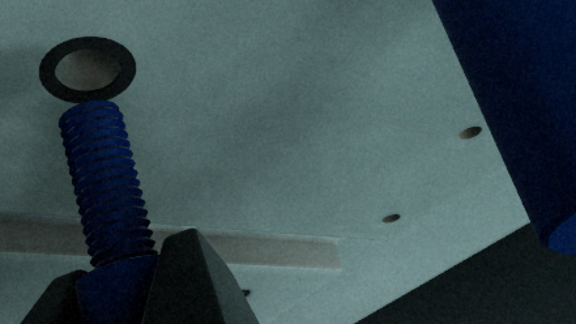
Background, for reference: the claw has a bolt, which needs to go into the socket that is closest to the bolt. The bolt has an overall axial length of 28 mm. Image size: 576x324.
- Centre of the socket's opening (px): (87, 72)
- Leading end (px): (89, 116)
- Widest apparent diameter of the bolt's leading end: 65 px
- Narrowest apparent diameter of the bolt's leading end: 29 px
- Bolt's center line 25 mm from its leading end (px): (136, 309)
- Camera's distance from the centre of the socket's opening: 9.1 cm
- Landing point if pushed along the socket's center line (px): (83, 60)
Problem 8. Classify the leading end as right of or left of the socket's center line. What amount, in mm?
Left, 0.4 mm
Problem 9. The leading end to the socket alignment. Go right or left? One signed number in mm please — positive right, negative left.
0.4
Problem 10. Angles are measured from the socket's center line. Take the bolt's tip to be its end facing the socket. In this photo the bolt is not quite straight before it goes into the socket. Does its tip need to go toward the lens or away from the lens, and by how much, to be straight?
Away from the lens, 12°
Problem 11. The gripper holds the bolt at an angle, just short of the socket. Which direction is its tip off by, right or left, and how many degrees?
Left, 7 degrees
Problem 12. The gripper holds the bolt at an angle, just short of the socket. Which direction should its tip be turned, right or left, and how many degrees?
Right, 7 degrees
